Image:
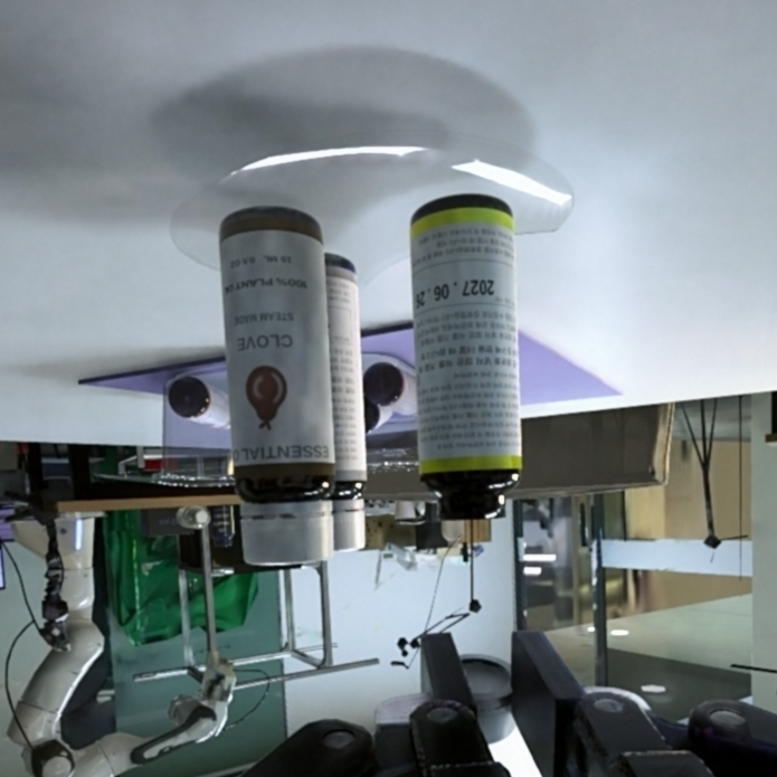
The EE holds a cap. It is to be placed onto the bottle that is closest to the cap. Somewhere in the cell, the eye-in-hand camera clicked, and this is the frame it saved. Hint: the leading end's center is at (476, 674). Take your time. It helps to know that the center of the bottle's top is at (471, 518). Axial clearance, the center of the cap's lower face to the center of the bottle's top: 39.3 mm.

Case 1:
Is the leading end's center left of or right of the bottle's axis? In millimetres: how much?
0 mm
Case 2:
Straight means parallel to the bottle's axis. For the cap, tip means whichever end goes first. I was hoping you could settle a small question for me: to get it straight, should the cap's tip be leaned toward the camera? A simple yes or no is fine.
No
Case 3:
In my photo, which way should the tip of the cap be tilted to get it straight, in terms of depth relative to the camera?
Away from the camera
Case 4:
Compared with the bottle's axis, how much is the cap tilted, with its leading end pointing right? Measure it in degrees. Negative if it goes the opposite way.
+4
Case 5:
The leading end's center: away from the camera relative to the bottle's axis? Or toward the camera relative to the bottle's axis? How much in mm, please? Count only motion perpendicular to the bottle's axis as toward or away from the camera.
Hard to tell from this view: somewhere between 19 mm toward and 11 mm away. A closer look or another angle would help.
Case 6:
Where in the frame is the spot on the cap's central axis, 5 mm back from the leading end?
(475, 692)
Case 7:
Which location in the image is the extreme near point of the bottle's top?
(471, 520)
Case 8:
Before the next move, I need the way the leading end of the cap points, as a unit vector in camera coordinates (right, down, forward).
[-0.01, -0.93, -0.37]
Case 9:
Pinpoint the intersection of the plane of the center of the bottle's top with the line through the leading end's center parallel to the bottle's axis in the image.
(471, 517)
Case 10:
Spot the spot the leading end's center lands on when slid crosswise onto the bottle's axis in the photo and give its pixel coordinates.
(477, 682)
